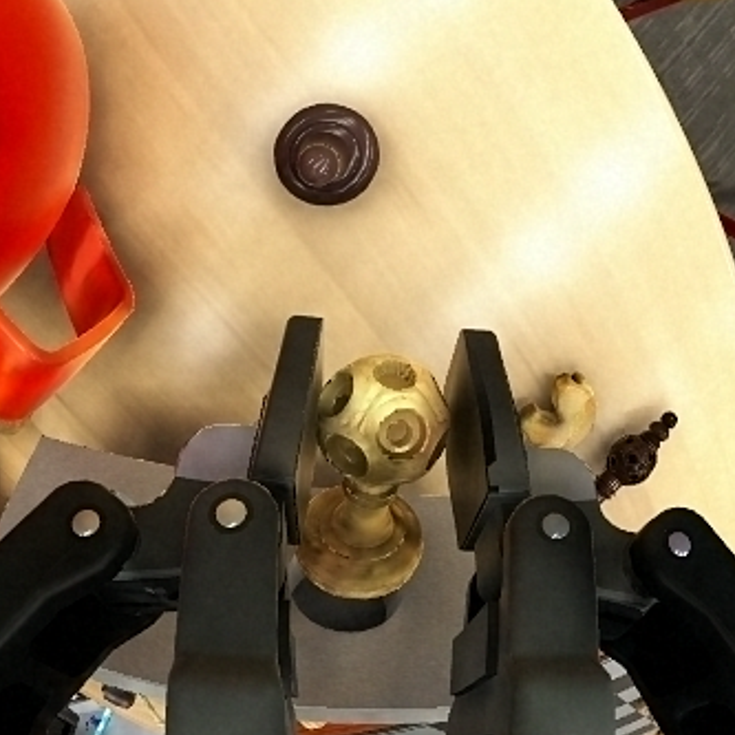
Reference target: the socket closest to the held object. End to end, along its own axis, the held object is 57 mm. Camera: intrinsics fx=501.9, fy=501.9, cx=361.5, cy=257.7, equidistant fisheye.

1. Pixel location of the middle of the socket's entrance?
(347, 576)
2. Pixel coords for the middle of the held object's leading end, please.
(357, 548)
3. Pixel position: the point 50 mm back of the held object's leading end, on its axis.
(388, 404)
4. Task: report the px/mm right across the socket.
3.5
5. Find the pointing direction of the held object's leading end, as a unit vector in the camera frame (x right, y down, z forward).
[-0.12, 0.91, 0.41]
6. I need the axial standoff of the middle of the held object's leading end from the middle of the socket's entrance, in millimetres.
20 mm
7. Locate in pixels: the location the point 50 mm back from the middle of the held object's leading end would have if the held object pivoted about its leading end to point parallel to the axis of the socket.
(393, 430)
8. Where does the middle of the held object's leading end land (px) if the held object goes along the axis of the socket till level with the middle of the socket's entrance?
(348, 575)
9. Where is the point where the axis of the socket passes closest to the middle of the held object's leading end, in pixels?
(357, 549)
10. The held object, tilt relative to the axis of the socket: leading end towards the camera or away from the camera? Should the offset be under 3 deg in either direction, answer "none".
Towards
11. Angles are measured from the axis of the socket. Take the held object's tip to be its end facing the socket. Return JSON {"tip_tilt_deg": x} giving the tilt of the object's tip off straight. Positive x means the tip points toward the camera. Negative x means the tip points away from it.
{"tip_tilt_deg": 7.2}
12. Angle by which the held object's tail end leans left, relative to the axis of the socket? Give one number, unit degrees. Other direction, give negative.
2.7
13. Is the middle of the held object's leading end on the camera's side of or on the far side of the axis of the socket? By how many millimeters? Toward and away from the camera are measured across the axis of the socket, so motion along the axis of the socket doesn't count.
0 mm
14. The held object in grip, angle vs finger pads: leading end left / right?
Left
